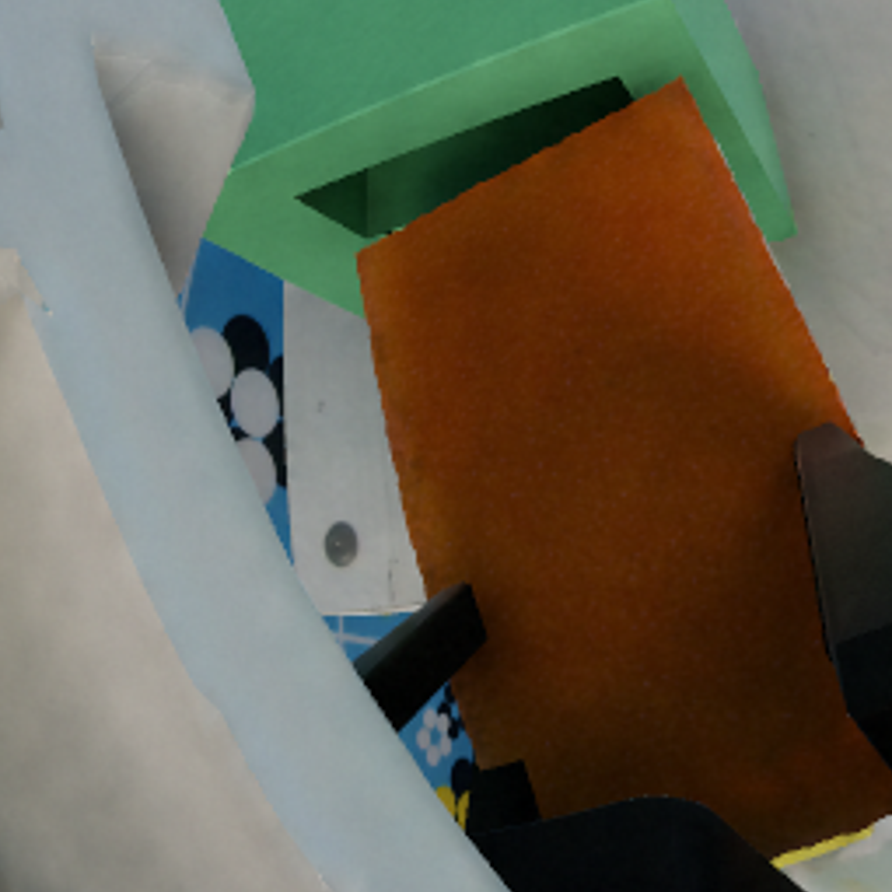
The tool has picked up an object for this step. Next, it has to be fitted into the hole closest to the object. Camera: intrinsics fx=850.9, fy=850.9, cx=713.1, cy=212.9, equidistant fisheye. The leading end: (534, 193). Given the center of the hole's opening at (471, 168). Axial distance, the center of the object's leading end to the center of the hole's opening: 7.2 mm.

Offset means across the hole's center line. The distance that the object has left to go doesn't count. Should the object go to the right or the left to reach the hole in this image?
The left

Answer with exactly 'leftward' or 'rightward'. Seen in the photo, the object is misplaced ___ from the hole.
rightward

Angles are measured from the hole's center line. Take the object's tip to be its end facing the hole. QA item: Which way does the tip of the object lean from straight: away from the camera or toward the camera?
The tip leans 6° away from the camera.

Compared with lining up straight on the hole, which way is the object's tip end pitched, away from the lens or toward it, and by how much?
Away from the lens, 6°

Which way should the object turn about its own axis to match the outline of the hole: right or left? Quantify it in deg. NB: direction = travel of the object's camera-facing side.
1° left

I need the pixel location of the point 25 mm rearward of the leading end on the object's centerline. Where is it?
(572, 312)

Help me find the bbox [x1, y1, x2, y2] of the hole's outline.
[293, 74, 664, 240]

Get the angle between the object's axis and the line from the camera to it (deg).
55

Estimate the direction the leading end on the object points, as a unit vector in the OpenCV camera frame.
[-0.36, -0.80, 0.49]

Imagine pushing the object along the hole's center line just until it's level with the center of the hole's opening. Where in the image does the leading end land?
(531, 159)
